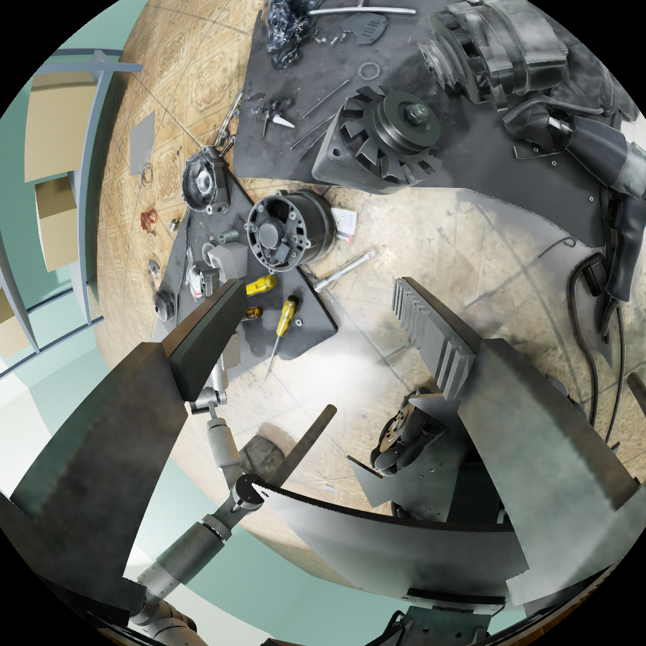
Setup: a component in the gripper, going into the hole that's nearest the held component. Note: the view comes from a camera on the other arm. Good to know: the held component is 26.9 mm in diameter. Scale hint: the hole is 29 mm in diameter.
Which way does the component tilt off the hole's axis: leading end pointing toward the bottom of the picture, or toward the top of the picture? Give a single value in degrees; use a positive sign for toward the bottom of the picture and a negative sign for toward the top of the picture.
22

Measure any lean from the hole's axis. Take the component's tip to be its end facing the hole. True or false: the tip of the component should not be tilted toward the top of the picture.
False

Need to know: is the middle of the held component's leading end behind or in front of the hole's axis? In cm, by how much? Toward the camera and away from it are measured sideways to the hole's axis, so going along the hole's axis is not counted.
Can't tell exactly from this view: somewhere between 1.60 cm in front and 1.00 cm behind. A closer look or another angle would help.

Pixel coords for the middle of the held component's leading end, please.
x=217, y=274

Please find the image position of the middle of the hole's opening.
x=215, y=264

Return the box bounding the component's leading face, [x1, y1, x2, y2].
[215, 267, 219, 280]

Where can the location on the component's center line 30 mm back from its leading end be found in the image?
x=203, y=276

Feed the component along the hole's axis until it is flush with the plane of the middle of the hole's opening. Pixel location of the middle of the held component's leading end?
x=221, y=271

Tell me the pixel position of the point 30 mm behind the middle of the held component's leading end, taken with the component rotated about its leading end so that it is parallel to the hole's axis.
x=206, y=282
